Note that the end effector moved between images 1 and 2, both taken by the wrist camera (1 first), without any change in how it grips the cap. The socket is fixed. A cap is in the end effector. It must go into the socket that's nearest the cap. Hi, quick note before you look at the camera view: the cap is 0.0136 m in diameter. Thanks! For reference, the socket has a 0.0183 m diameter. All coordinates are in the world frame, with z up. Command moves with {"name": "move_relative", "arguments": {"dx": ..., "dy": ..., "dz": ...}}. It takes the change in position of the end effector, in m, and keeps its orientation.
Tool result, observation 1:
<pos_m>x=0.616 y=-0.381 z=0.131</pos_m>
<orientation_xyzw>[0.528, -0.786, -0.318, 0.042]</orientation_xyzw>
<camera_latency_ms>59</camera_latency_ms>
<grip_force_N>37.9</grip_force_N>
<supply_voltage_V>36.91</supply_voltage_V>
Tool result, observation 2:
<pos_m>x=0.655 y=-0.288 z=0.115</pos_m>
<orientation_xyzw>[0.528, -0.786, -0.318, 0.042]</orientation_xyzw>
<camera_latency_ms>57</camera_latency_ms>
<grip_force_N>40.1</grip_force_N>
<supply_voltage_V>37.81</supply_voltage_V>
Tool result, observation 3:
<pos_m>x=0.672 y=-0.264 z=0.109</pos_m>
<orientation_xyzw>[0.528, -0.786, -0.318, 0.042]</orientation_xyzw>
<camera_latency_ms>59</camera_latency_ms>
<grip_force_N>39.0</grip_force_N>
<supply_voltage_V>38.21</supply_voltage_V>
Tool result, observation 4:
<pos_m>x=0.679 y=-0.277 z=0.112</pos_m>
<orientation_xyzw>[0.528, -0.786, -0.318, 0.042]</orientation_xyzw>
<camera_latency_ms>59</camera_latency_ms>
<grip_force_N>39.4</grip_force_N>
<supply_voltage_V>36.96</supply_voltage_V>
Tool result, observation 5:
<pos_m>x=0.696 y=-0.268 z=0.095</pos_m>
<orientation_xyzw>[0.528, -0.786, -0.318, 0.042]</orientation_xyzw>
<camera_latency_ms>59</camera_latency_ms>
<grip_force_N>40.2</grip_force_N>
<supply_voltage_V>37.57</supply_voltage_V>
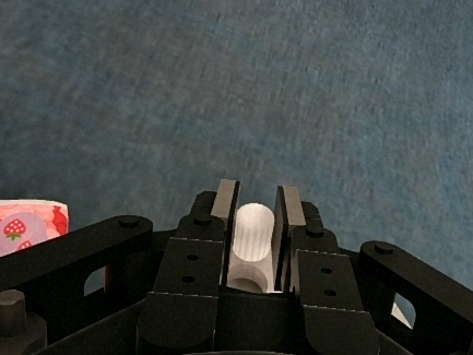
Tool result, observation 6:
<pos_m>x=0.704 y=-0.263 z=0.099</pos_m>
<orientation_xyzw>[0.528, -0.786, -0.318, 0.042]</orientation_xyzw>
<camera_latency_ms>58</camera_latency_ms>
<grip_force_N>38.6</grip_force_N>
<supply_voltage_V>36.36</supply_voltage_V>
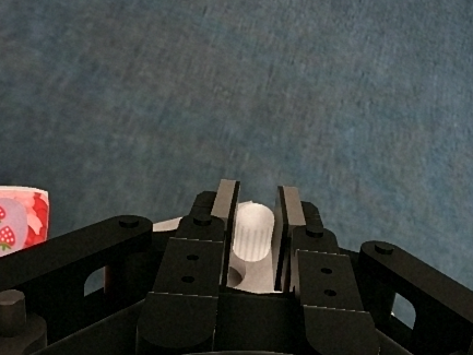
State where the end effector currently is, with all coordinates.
x=0.704 y=-0.263 z=0.099

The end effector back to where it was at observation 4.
{"name": "move_relative", "arguments": {"dx": -0.025, "dy": -0.014, "dz": 0.013}}
